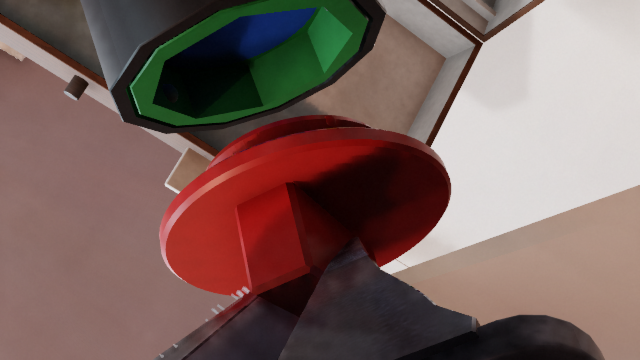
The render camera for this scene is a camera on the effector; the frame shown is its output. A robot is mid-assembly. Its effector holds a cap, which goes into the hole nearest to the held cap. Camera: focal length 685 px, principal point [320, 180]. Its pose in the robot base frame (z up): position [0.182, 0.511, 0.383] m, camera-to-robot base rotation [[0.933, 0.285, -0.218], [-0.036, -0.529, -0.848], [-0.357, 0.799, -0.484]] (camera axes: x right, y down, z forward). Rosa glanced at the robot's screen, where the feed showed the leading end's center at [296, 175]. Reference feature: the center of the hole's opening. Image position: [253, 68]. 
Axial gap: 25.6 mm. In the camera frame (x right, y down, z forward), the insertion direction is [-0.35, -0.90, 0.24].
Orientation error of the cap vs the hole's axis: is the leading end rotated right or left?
right
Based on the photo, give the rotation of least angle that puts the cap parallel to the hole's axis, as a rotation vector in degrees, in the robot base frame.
[14, 8, -9]
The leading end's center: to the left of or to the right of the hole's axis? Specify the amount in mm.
right, 0.5 mm
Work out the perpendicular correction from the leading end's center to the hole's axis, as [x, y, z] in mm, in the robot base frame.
[-0.3, 0.4, 0.5]
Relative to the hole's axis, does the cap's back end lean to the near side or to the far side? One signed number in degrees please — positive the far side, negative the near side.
-18
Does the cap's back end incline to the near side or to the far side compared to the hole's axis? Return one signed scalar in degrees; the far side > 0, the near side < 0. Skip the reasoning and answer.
-18
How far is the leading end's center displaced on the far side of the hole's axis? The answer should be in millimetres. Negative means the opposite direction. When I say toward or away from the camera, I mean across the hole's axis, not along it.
0.5
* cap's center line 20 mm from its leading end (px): [318, 259]
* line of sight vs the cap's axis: 57°
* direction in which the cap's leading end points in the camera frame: [-0.23, -0.82, 0.53]
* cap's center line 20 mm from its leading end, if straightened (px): [330, 264]
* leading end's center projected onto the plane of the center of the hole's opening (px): [256, 68]
